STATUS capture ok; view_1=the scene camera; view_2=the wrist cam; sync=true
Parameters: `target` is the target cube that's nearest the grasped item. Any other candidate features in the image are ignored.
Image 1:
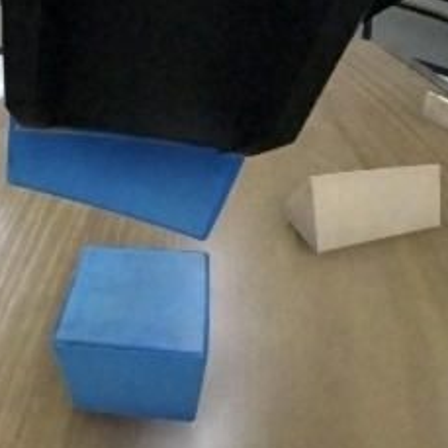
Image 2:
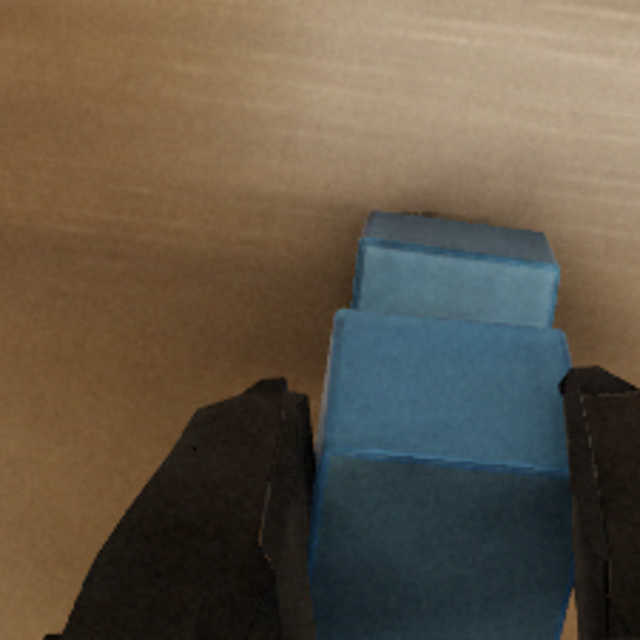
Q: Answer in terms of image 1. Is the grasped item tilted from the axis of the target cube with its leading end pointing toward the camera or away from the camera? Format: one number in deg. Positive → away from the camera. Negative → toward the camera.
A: 1
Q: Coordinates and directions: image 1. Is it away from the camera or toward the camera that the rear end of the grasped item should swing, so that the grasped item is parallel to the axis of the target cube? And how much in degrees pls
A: away, 1°
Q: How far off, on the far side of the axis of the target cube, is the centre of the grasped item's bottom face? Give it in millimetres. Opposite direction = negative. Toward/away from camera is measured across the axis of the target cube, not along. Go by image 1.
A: -1.5
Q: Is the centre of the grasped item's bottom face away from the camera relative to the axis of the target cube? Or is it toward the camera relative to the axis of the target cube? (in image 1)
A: toward
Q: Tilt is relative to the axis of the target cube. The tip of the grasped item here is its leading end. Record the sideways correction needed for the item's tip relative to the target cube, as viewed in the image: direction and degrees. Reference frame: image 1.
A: Right, 19°
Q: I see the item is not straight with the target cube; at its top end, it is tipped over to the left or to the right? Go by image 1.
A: It is tipped to the right.
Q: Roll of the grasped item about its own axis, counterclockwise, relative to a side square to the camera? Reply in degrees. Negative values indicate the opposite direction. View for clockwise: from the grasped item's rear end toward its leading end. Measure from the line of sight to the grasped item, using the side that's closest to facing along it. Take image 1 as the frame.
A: -2
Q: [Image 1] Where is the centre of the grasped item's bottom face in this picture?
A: (120, 163)
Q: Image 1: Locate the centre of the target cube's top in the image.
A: (136, 291)
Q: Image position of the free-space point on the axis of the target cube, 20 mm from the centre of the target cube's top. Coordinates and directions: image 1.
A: (128, 212)
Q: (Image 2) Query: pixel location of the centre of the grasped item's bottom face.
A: (436, 410)
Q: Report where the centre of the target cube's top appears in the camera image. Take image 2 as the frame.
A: (448, 352)
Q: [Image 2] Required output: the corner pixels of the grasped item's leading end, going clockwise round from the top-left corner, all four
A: (333, 301), (569, 328), (532, 512), (309, 489)
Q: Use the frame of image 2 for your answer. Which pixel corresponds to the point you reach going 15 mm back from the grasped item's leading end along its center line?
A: (438, 487)
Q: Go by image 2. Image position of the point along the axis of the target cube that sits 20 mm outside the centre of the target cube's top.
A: (448, 389)
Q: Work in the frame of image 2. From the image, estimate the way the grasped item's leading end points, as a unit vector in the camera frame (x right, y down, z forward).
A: [-0.03, -0.37, 0.93]
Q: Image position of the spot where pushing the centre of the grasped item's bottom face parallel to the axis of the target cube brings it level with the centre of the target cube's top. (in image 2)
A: (437, 351)
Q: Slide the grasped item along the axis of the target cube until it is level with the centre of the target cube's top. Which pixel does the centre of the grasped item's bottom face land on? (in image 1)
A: (135, 297)
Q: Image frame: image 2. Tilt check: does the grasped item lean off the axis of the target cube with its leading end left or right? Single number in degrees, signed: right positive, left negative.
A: -1
